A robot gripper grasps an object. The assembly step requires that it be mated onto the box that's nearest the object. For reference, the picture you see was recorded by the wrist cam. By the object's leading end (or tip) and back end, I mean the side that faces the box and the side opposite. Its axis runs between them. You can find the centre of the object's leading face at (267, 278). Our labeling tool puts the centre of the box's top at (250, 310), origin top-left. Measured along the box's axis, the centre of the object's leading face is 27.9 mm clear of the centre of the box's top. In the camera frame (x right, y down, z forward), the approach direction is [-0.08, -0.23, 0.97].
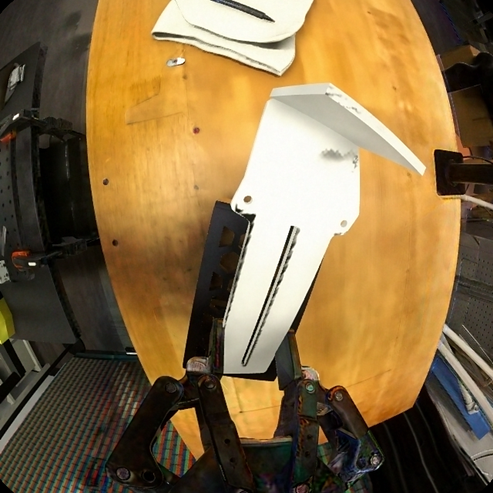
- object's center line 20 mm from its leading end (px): (277, 303)
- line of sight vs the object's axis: 37.3°
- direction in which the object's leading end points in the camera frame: [-0.14, -0.45, 0.88]
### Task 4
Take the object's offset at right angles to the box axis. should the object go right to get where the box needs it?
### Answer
no
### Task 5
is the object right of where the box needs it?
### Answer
yes
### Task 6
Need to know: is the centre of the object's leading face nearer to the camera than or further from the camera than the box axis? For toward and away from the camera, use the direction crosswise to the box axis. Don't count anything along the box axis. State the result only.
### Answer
nearer
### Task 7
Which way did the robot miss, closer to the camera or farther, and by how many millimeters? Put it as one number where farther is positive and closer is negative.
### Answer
-31 mm
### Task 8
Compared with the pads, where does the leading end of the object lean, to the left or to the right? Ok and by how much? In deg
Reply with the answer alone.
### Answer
3.6° left
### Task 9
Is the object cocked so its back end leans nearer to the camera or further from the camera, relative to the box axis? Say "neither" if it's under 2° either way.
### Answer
further
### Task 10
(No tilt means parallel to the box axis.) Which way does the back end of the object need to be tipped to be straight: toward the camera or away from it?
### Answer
The back end needs to be tipped toward the camera.
